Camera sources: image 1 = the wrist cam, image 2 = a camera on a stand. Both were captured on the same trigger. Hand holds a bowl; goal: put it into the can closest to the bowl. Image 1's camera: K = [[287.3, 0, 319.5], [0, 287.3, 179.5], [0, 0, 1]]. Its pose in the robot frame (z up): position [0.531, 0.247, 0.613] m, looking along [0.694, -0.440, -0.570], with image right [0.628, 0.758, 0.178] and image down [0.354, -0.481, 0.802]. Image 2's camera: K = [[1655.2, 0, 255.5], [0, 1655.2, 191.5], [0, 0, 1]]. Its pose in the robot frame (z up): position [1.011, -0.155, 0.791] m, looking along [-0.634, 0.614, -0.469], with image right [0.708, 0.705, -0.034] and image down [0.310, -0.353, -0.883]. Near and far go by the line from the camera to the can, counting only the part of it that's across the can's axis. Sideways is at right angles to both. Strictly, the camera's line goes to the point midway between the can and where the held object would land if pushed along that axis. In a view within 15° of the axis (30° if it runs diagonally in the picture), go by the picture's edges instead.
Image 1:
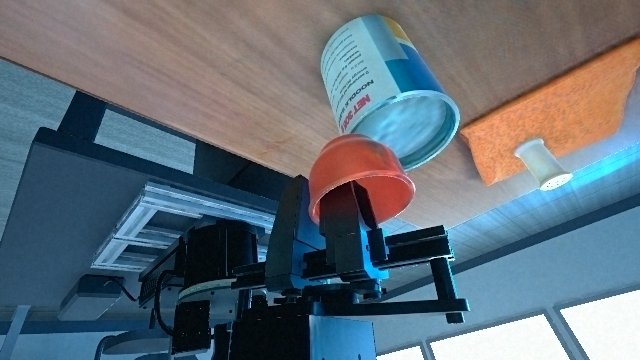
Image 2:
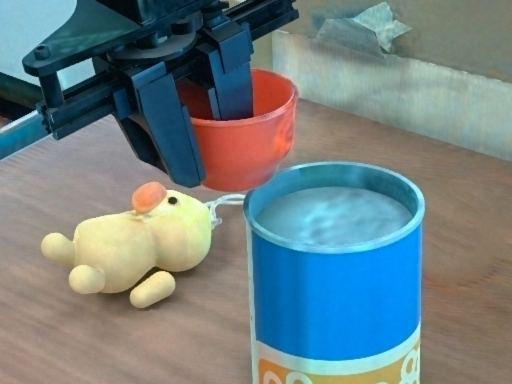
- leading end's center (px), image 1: (347, 152)
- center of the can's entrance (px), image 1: (401, 141)
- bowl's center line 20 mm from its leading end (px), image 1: (356, 184)
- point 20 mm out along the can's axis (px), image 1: (414, 169)
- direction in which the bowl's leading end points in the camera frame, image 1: [-0.16, -0.80, 0.58]
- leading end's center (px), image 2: (235, 176)
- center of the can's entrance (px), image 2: (333, 202)
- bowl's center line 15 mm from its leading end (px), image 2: (233, 138)
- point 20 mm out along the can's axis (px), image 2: (332, 151)
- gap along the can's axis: 9.0 mm
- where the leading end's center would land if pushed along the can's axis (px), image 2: (236, 198)
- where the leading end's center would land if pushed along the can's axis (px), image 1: (343, 139)
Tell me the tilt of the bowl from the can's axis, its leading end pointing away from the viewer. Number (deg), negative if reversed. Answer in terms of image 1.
1
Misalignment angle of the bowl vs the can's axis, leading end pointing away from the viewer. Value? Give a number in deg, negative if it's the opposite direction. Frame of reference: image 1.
1
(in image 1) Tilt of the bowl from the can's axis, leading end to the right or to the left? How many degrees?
1° right
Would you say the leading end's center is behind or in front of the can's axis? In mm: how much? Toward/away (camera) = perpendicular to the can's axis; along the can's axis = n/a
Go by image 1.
20.2 mm in front
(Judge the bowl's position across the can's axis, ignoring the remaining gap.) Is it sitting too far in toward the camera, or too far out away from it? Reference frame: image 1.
Too far in toward the camera
